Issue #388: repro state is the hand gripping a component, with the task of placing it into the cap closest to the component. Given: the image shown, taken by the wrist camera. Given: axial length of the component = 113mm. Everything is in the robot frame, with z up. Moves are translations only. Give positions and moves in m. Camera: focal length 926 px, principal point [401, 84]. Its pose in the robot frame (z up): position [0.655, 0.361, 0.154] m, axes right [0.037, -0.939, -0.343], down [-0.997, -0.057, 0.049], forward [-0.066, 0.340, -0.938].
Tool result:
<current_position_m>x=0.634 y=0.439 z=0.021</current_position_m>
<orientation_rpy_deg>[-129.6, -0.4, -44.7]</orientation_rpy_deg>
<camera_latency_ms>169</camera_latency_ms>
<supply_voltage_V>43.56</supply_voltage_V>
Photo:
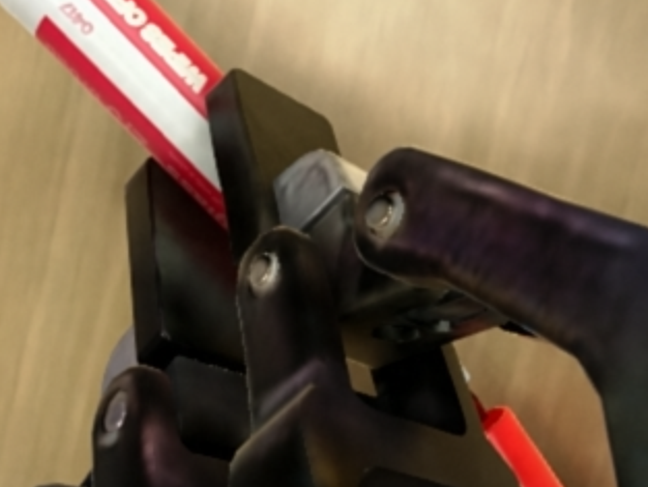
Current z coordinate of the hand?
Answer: 0.021 m
